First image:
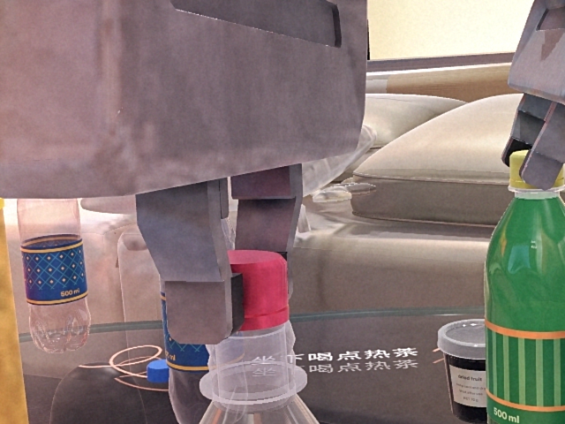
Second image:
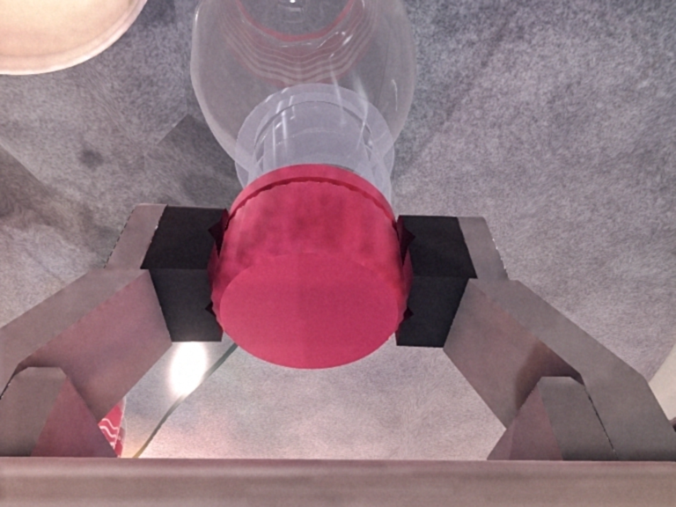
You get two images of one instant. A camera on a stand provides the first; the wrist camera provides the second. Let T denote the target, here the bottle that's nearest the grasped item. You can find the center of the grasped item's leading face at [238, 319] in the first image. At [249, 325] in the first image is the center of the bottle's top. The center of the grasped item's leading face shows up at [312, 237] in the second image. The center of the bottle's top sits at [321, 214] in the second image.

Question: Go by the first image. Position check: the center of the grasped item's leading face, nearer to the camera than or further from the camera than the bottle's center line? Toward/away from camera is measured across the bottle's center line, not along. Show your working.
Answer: The first image: leading end at [238, 319], bottle at [249, 325]
The second image: leading end at [312, 237], bottle at [321, 214]
Let g be the gap along the axis, d the offset away from the first image's camera, and s the offset to the right in the first image
s ≈ -3.2 mm
In the first image it looks 2.2 mm out along the axis: 0.96 g + 0.29 d = 2.2
In the second image it looks -2.1 mm across the axis (right is positive): -0.96 d - 0.26 s = -2.1
Solving: g = 1.4 mm, d = 3.1 mm
Answer: Further
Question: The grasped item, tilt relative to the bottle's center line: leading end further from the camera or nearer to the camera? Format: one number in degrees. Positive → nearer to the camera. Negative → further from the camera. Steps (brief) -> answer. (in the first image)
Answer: Leading end at [238, 319]
10 mm back along its center line: [237, 286]
If it were straight, that would be at [236, 287]
The difference has a component of 0.5 px further from the camera
At about 0.83 px/mm, that's 0.5 / 0.83 = 0.6 mm
Its tail end leans asin(0.6 / 10) = 3° that way, so its leading end points nearer to the camera
Answer: 3
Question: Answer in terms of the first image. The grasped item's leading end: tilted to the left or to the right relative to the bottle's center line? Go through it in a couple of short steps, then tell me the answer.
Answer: Leading end at [238, 319]
10 mm back along its center line: [237, 286]
If it were straight, that would be at [236, 287]
The difference has a component of 1.6 px to the right
At about 3.29 px/mm, that's 1.6 / 3.29 = 0.5 mm
Its tail end leans asin(0.5 / 10) = 3° that way, so its leading end points to the left
Answer: Left
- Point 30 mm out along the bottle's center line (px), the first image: [242, 228]
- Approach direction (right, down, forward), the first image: [0.06, 0.98, 0.18]
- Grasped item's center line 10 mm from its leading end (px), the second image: [311, 275]
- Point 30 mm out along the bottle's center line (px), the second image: [337, 354]
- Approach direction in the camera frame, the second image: [-0.10, -0.68, 0.72]
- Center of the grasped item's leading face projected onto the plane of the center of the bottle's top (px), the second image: [312, 232]
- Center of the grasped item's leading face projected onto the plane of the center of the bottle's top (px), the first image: [238, 323]
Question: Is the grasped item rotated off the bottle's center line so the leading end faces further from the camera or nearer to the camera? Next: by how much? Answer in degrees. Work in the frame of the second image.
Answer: 2 deg further
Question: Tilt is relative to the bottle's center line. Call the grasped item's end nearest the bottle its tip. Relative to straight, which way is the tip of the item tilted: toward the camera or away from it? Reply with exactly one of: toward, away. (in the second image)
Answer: away
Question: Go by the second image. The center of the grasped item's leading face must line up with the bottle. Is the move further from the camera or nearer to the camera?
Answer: Nearer
